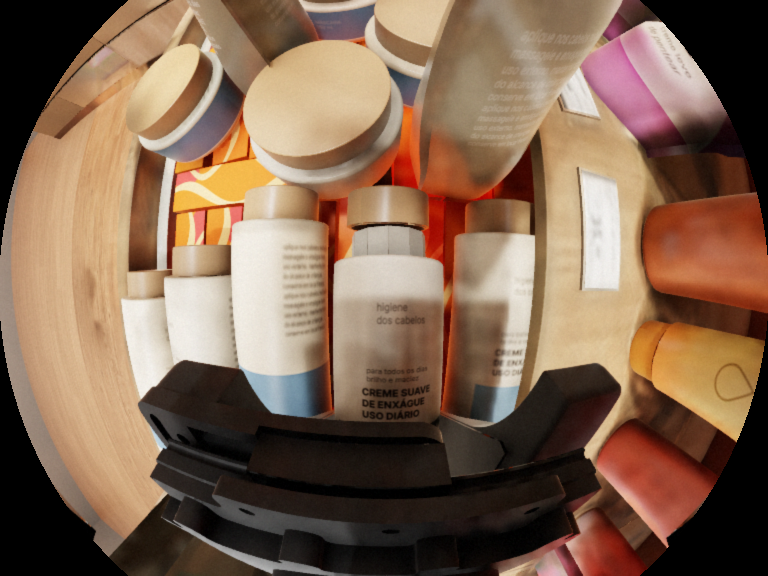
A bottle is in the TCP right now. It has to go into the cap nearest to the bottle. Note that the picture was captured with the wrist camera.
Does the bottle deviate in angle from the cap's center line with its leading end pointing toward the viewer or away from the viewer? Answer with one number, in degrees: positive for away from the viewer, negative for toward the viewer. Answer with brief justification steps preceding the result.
If it were straight, the bottle would be seen about 85° from end-on
It's seen about 75° from end-on
Its tail end leans 85 - 75 = 10° toward the viewer, so its leading end points away from the viewer
=> 10
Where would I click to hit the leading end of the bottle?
(388, 236)
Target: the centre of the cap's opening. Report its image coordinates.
(387, 228)
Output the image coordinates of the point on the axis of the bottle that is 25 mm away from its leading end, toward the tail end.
(388, 281)
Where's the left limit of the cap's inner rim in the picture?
(351, 228)
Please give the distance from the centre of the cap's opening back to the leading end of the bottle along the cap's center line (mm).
4.5
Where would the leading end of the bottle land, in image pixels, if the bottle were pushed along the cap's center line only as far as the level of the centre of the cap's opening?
(388, 228)
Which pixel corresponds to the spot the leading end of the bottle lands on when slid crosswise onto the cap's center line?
(387, 236)
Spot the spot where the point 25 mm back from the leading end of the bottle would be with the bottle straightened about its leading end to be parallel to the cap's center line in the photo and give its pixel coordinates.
(388, 281)
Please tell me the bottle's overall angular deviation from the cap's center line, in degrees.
10
